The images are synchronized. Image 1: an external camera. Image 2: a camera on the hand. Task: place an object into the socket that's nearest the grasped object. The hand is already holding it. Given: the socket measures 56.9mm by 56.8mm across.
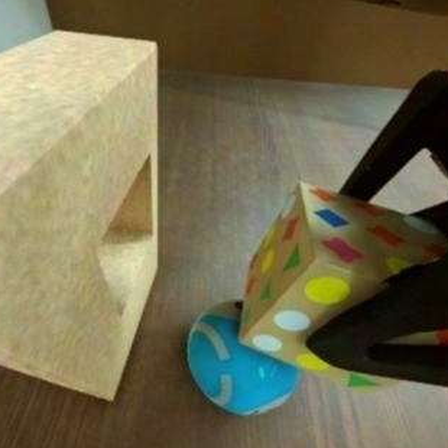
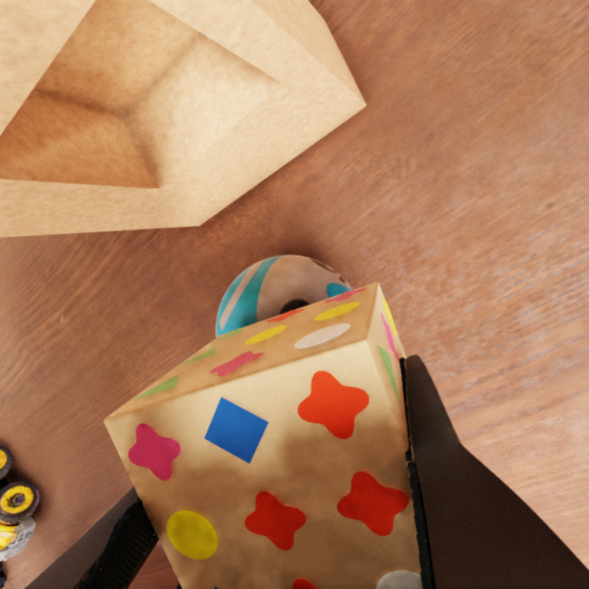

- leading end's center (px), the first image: [267, 261]
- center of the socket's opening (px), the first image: [134, 240]
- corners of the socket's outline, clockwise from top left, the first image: [150, 150], [153, 235], [120, 319], [95, 250]
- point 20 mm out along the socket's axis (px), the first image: [176, 249]
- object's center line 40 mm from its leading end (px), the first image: [360, 294]
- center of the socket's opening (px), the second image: [145, 125]
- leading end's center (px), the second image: [265, 334]
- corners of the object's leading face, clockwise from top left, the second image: [99, 416], [219, 333], [377, 279], [366, 335]
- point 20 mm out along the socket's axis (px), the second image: [179, 195]
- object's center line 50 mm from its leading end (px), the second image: [337, 511]
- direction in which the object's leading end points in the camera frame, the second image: [-0.36, -0.93, -0.10]
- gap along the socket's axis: 61 mm
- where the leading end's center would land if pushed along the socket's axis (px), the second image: [158, 113]
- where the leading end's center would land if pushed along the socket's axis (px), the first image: [138, 232]
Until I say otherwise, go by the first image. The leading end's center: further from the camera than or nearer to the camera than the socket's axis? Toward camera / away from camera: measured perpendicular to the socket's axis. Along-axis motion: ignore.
further
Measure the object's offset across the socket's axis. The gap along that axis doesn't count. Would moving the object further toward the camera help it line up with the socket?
Yes
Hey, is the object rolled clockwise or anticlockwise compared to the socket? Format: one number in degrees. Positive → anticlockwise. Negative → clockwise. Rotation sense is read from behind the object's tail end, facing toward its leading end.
-11
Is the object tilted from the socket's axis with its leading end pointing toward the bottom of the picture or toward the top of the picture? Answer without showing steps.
up
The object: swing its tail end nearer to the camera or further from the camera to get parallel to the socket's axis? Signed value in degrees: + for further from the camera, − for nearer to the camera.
2
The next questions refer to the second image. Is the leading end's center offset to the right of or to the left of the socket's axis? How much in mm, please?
right, 4 mm
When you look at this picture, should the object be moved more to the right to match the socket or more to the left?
left
